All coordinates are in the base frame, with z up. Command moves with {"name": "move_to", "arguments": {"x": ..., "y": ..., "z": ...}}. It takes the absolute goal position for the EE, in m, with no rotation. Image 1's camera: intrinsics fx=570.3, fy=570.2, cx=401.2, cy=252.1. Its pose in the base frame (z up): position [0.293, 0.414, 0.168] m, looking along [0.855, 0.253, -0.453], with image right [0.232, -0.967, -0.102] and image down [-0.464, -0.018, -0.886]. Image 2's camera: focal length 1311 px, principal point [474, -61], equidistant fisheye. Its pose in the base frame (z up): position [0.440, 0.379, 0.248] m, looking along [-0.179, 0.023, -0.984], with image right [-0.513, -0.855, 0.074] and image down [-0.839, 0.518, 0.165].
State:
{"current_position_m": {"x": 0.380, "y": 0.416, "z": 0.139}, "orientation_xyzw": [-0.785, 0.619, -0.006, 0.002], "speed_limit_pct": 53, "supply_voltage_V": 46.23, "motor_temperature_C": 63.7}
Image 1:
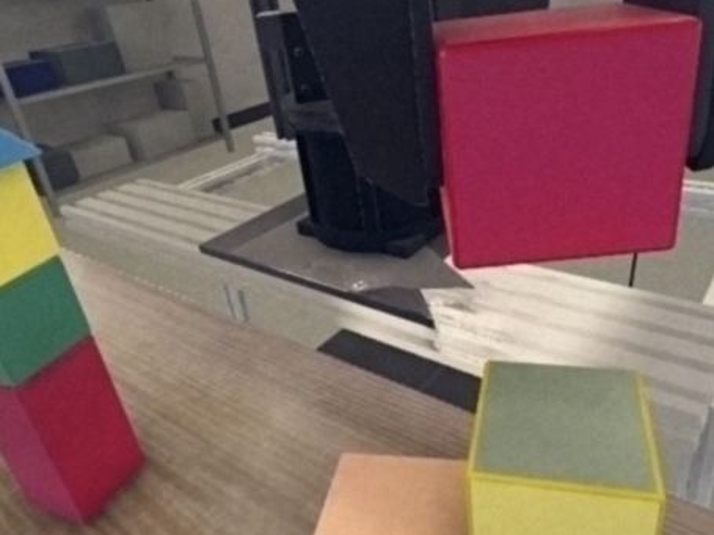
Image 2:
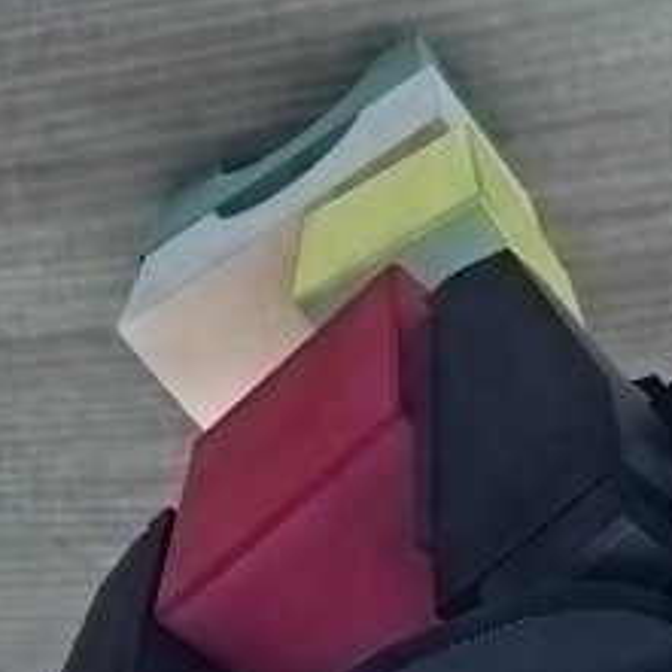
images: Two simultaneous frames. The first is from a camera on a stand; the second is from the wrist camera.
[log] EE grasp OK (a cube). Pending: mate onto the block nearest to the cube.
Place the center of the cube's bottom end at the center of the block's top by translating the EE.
{"name": "move_to", "arguments": {"x": 0.372, "y": 0.412, "z": 0.106}}

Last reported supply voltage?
46.23 V

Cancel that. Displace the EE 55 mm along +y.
{"name": "move_to", "arguments": {"x": 0.380, "y": 0.471, "z": 0.139}}
